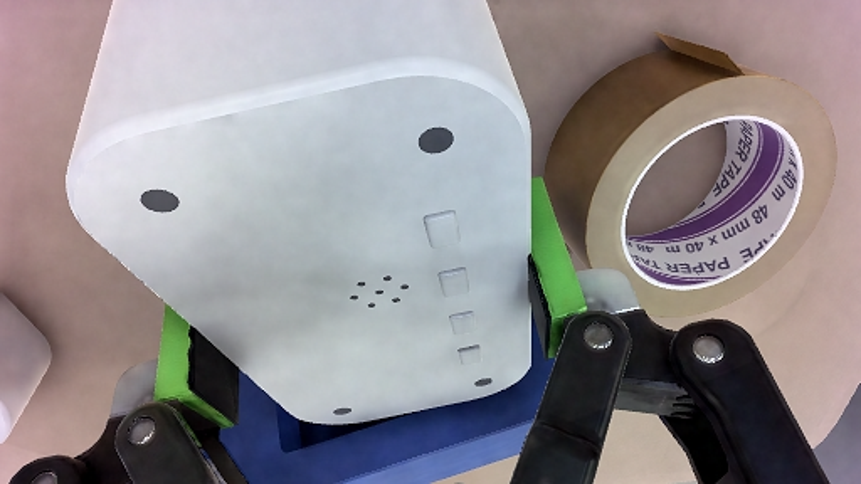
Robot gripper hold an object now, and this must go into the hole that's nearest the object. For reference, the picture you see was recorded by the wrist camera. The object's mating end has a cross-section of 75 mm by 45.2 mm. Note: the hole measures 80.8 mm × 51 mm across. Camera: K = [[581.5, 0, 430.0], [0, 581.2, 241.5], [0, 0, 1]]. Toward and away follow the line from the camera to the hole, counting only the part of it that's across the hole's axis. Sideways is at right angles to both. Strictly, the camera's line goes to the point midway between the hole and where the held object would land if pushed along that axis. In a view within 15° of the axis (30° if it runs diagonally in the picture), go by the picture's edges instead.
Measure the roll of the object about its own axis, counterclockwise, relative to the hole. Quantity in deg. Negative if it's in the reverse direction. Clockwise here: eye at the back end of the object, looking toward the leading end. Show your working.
Across its leading end, its midline runs from [343, 363] to [479, 334]
Matched to the hole, that would run from [344, 370] to [477, 327]
So it's rolled about 7° clockwise
=> -7
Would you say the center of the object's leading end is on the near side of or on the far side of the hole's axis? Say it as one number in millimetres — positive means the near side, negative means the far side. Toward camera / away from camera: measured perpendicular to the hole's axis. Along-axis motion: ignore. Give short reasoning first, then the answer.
Leading end at [411, 348], hole at [382, 350]
Gap along the axis ≈ 4.2 mm
Pushed straight in, it lands at [412, 353]
Its miss has a component of 16.2 px to the near side
Scale that way ≈ 2.54 px/mm
Offset = 16.2 / 2.54 = 6.4 mm
=> 6.4
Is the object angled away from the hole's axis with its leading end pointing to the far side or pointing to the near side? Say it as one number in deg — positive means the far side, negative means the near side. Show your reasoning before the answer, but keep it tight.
Leading end at [411, 348]
50 mm back along its center line: [380, 277]
If it were straight, that would be at [381, 274]
The difference has a component of 2.3 px to the near side
At about 2.99 px/mm, that's 2.3 / 2.99 = 0.8 mm
Its back end leans asin(0.8 / 50) = 1° that way, so its leading end points to the far side
=> 1
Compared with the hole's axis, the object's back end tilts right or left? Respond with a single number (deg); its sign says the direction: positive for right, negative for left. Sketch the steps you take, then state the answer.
Leading end at [411, 348]
50 mm back along its center line: [380, 277]
If it were straight, that would be at [381, 274]
The difference has a component of 2.4 px left
At about 3.62 px/mm, that's 2.4 / 3.62 = 0.7 mm
Its back end leans asin(0.7 / 50) = 1° that way, so its leading end points right
=> -1
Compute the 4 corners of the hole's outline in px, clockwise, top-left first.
[266, 323], [468, 260], [513, 380], [281, 455]
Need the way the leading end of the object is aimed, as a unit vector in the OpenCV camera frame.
[0.14, 0.55, 0.82]
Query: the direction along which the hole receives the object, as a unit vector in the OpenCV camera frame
[0.14, 0.57, 0.81]
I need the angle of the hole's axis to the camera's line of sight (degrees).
27°
